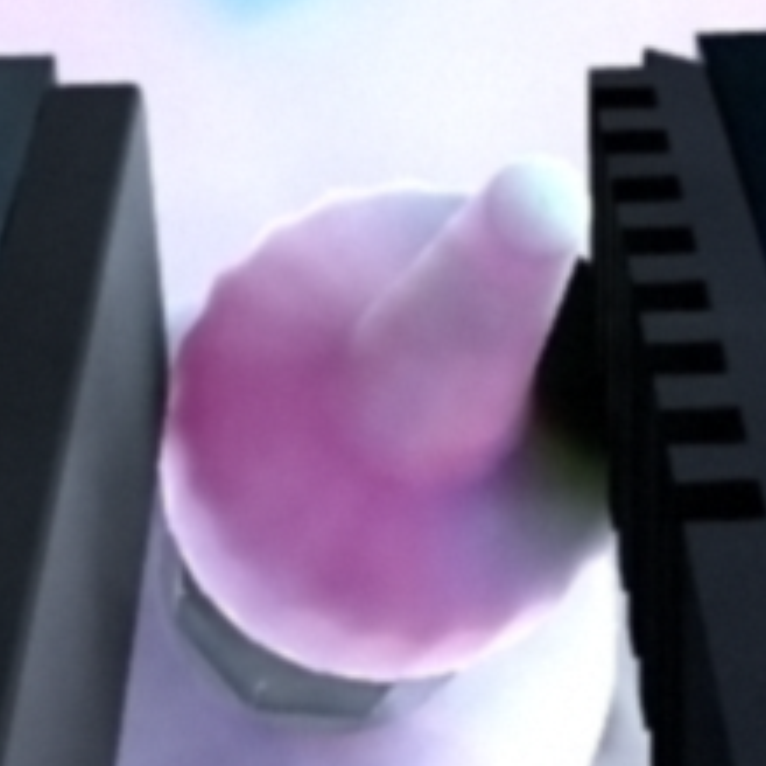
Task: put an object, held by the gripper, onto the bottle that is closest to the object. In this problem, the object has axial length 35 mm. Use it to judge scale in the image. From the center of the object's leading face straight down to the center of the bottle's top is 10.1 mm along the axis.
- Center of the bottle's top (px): [331, 546]
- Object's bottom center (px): [377, 464]
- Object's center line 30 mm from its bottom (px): [493, 249]
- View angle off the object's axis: 12.6°
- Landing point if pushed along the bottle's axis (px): [348, 525]
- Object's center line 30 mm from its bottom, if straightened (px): [510, 187]

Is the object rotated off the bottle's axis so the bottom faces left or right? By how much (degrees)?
Right, 0.9°

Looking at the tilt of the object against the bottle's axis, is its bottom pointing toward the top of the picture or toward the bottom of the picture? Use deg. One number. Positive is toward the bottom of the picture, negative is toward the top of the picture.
-3.4

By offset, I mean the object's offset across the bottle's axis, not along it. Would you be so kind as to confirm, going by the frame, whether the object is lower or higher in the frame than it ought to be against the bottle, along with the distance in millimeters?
Higher, 0.9 mm
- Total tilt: 3.5°
